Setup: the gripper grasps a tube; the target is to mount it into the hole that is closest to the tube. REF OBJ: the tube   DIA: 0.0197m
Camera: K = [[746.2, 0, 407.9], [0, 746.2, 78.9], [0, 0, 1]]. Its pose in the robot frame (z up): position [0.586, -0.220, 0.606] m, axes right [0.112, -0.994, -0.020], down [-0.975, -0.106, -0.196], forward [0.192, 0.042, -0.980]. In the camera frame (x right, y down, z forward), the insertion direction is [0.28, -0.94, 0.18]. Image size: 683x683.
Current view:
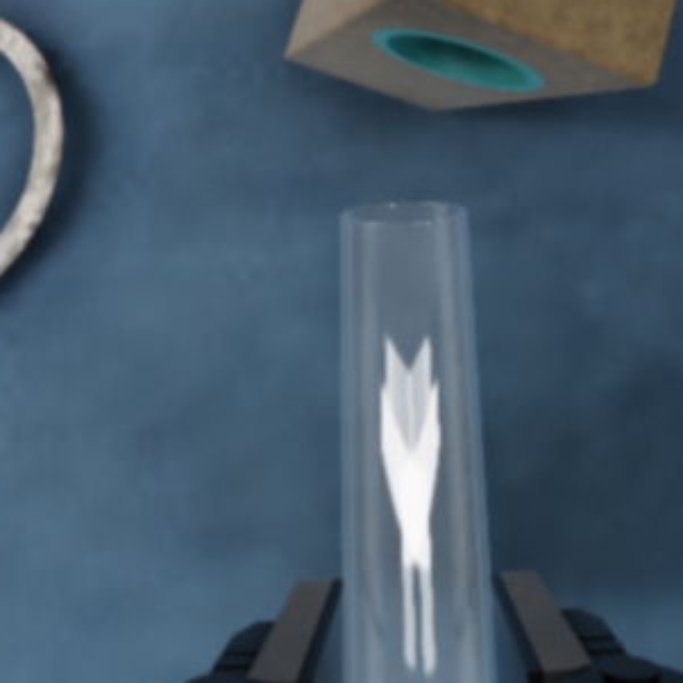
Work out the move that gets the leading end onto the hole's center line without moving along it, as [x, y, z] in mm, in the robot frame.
[-0.3, -1.7, 13.3]
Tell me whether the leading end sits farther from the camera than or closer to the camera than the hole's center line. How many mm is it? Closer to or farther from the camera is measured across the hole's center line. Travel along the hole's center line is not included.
13.4 mm farther
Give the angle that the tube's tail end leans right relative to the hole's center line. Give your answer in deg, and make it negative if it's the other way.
18.3
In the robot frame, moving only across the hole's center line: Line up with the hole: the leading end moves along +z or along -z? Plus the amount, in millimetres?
13.3 mm +z
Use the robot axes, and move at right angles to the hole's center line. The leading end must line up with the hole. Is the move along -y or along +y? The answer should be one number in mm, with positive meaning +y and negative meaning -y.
-1.7
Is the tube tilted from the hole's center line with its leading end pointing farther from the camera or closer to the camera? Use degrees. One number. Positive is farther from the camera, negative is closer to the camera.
9.5
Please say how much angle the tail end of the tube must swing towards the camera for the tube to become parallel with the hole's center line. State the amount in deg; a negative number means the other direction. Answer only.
-9.5
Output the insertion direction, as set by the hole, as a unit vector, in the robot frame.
[0.98, -0.17, 0.00]
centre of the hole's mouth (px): [456, 62]
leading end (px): [403, 212]
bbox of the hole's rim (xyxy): [386, 35, 529, 86]
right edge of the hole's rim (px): [528, 82]
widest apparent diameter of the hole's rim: 148 px
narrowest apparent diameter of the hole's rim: 33 px
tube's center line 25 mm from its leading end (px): [409, 385]
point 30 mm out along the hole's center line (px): [397, 268]
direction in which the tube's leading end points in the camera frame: [-0.04, -0.94, 0.34]
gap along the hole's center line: 22.4 mm
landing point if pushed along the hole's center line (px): [442, 77]
